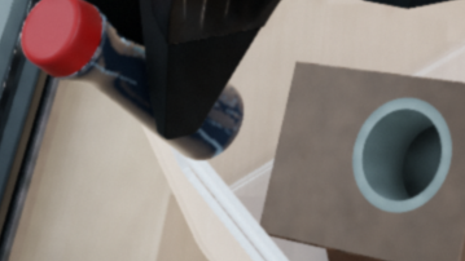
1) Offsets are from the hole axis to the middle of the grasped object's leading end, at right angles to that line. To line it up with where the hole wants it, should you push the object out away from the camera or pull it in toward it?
Pull in

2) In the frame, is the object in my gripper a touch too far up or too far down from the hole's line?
down

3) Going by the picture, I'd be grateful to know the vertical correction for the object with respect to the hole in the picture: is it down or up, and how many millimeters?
Up, 6.8 mm

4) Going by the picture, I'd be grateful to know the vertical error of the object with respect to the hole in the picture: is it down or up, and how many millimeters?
Down, 6.8 mm

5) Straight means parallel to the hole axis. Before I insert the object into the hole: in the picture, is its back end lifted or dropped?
Lifted
